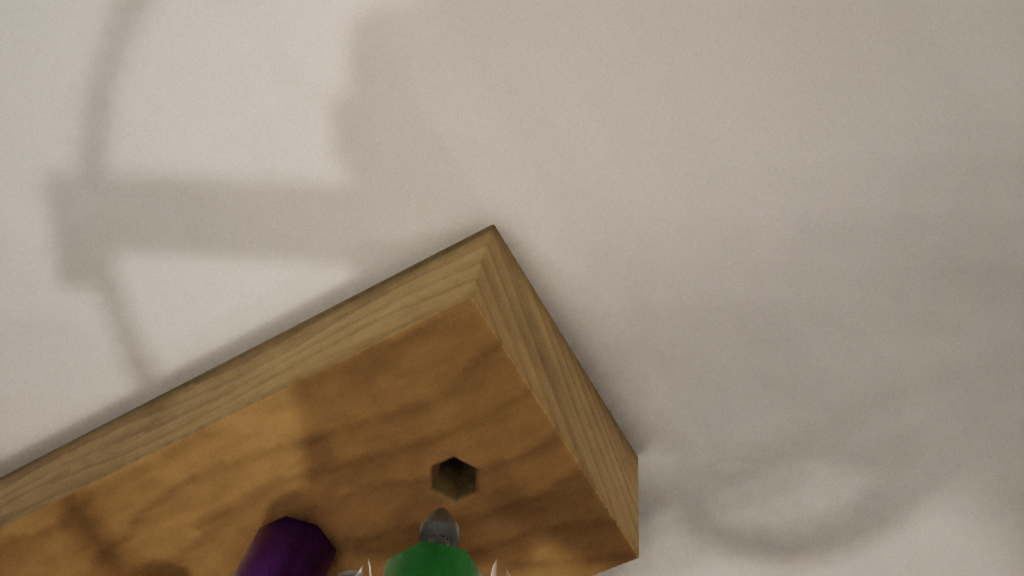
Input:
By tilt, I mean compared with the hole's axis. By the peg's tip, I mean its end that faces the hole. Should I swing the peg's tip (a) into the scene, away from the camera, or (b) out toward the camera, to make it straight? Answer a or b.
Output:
b

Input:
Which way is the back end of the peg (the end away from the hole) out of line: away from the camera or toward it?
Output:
Toward it

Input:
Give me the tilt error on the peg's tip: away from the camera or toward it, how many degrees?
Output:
Away from the camera, 8.9°

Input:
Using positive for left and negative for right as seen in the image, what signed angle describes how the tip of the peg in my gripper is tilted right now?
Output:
3.9°

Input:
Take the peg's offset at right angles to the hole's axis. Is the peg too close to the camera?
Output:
Yes.

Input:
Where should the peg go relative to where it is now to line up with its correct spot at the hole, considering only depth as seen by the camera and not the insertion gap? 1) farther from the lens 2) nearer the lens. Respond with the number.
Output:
1

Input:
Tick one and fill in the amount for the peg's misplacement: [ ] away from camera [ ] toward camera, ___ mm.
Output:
Toward camera, 2.9 mm
